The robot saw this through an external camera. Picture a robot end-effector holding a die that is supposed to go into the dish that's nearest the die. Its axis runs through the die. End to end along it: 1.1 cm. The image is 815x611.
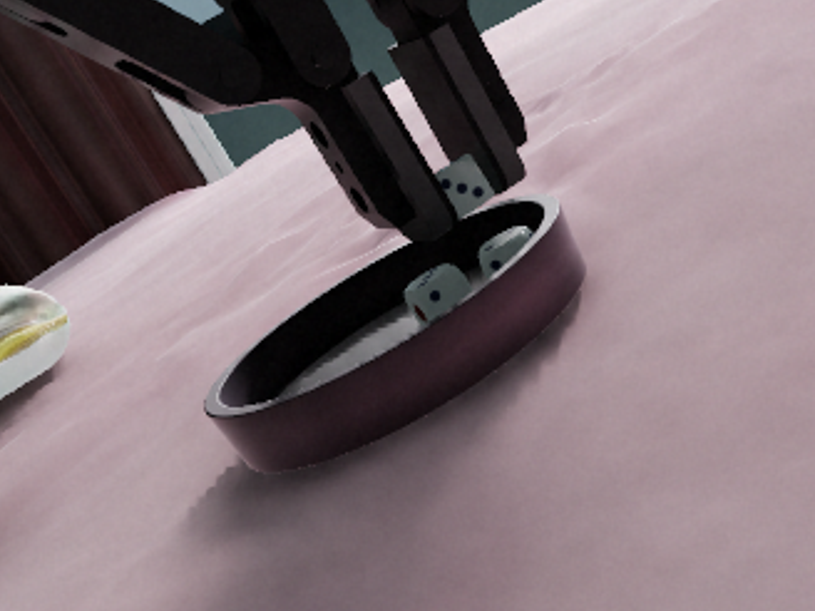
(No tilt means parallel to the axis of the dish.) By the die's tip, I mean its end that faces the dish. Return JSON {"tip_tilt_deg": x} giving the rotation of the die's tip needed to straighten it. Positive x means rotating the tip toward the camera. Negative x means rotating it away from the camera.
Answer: {"tip_tilt_deg": -7}
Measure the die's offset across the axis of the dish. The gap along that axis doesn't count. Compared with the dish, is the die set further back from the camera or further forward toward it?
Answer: Further back
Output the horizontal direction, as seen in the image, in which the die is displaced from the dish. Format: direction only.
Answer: right
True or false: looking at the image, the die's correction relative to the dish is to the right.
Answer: False
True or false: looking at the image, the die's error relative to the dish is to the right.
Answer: True
